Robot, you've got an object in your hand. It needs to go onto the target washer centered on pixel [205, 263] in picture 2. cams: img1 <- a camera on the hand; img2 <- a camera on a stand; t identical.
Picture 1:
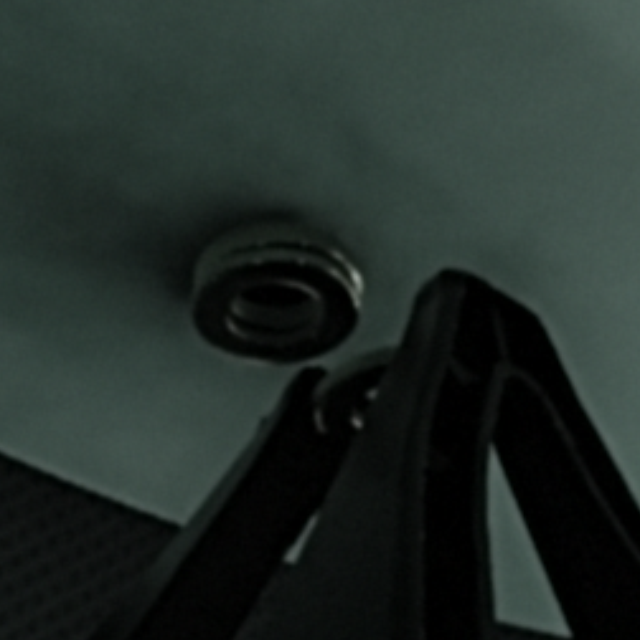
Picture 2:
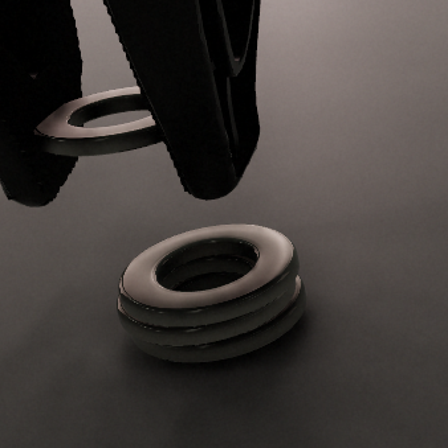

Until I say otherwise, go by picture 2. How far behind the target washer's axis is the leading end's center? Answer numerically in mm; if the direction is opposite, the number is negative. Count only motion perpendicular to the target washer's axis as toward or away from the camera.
+12.1
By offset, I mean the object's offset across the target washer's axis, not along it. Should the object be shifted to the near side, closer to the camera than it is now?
Yes
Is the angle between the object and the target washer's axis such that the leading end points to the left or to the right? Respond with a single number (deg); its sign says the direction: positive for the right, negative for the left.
-3
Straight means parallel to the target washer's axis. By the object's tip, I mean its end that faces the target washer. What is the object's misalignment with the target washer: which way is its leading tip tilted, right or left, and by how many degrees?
Left, 3 degrees
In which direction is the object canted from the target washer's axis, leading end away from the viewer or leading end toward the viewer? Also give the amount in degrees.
3 degrees toward
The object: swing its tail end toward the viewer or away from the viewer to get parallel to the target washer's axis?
toward
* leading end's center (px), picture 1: [403, 394]
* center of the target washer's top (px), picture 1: [275, 316]
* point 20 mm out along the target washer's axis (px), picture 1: [279, 461]
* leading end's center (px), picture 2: [119, 126]
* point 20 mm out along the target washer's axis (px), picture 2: [165, 91]
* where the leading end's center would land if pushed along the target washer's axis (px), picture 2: [146, 230]
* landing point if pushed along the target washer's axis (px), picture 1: [391, 302]
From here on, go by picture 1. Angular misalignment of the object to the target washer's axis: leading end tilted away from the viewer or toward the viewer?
toward
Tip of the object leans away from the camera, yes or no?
No
